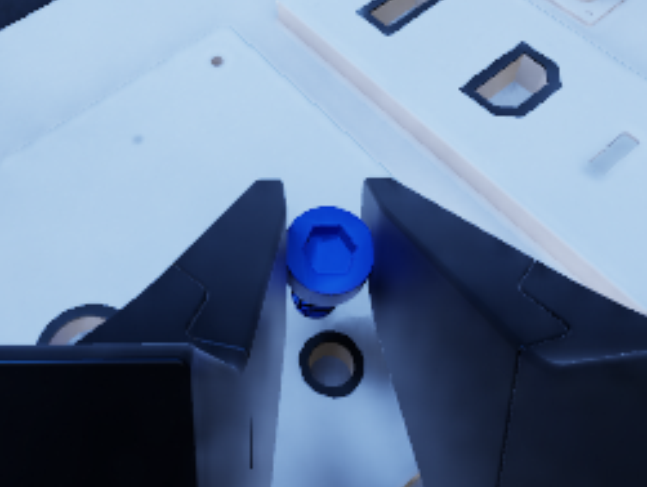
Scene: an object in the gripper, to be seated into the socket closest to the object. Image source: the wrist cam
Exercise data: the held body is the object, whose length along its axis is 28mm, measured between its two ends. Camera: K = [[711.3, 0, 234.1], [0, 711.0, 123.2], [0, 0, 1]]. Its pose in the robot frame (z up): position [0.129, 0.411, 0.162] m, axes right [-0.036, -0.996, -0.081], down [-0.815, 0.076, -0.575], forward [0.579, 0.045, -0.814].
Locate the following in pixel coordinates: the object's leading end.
[314, 294]
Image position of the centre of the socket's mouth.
[331, 363]
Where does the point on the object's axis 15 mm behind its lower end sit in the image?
[320, 272]
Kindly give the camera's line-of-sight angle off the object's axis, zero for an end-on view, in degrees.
13
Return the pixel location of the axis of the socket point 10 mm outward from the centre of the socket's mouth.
[332, 346]
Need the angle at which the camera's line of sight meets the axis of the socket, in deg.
17
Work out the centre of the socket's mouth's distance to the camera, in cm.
14.7 cm
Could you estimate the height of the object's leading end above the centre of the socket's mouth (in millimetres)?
21.8
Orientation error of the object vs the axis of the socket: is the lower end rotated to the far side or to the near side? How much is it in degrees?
8° to the far side
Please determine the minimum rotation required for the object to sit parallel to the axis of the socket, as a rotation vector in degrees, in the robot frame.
[-2, 9, 0]
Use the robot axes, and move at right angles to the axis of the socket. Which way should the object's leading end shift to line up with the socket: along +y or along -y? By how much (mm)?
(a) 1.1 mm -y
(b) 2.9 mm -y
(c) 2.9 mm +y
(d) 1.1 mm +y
b
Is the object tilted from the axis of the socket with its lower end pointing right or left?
Left
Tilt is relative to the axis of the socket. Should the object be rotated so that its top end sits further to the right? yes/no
no
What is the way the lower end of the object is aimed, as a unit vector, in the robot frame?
[0.15, 0.03, -0.99]
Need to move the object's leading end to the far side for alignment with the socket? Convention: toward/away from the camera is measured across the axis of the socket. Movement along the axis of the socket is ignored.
No
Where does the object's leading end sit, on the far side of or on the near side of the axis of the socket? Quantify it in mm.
5.0 mm to the far side
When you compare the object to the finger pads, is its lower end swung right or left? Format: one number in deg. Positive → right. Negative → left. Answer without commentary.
0
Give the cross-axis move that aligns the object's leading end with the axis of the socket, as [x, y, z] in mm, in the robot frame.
[-5.5, -2.9, 0.0]
